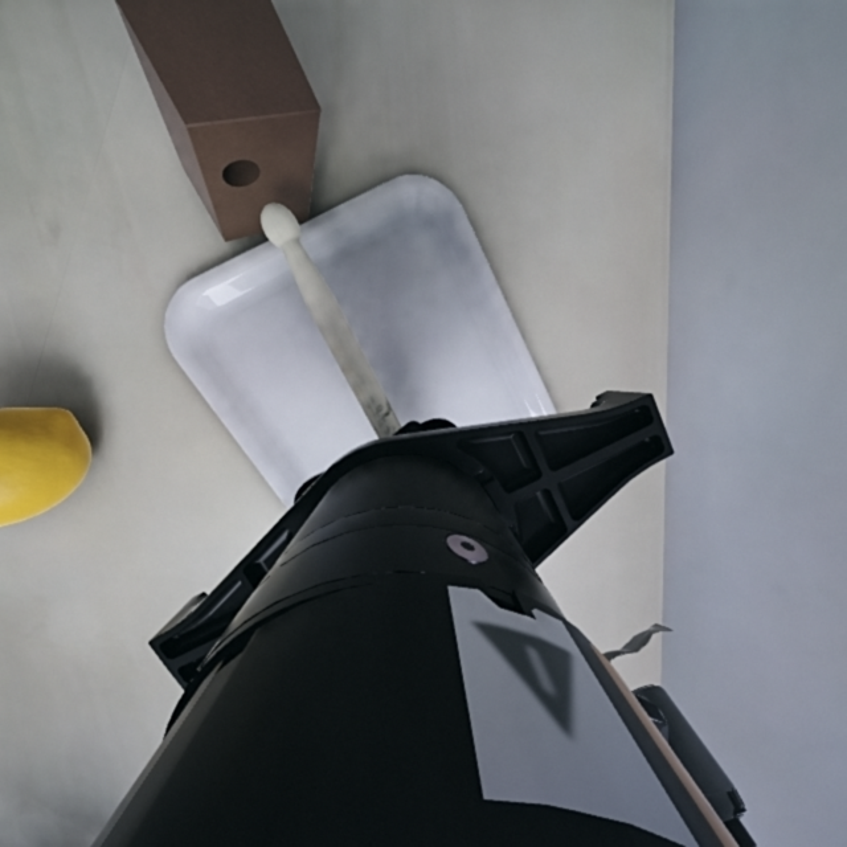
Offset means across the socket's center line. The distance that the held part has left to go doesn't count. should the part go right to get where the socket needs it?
no
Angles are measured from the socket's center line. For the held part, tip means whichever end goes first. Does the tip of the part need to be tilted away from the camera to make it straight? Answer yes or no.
yes
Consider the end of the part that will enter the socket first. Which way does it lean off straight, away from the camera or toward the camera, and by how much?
Toward the camera, 4°
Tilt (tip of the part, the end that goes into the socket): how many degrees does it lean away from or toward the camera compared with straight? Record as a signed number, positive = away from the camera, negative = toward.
-4°
